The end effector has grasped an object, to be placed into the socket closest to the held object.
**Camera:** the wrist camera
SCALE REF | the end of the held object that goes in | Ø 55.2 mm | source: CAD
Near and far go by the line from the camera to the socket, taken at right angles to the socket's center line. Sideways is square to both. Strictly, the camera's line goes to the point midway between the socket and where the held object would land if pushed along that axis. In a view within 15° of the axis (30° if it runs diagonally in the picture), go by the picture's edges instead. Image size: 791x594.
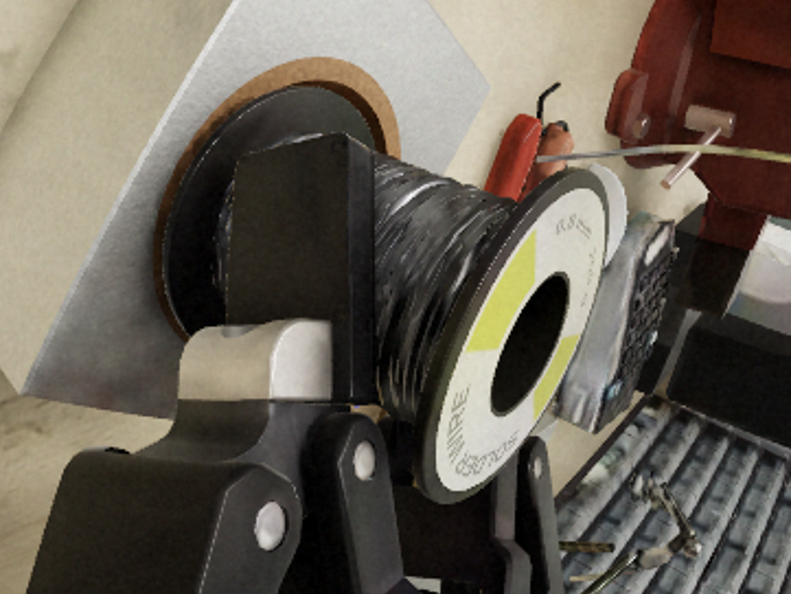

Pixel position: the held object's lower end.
(280, 225)
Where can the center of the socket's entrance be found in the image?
(293, 217)
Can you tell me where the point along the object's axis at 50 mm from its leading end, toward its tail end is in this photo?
(505, 333)
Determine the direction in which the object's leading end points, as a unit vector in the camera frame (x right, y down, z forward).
[-0.78, -0.30, 0.55]
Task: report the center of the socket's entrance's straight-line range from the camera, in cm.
14.2 cm
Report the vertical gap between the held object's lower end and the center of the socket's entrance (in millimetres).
4.1 mm
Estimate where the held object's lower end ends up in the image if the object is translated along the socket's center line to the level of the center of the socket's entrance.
(266, 217)
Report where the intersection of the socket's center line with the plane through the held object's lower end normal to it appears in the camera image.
(306, 225)
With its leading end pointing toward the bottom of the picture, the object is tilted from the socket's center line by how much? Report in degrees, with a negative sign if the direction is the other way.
3.5
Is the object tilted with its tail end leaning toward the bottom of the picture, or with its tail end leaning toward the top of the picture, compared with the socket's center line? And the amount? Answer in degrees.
Up, 3.5°
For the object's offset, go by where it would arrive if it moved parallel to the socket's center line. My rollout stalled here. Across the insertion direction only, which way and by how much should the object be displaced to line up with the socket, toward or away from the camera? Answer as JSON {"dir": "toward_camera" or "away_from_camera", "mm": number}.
{"dir": "away_from_camera", "mm": 7.1}
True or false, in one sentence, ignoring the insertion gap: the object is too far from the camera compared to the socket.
False, it is not too far from the camera.
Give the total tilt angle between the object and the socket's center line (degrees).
3.5°
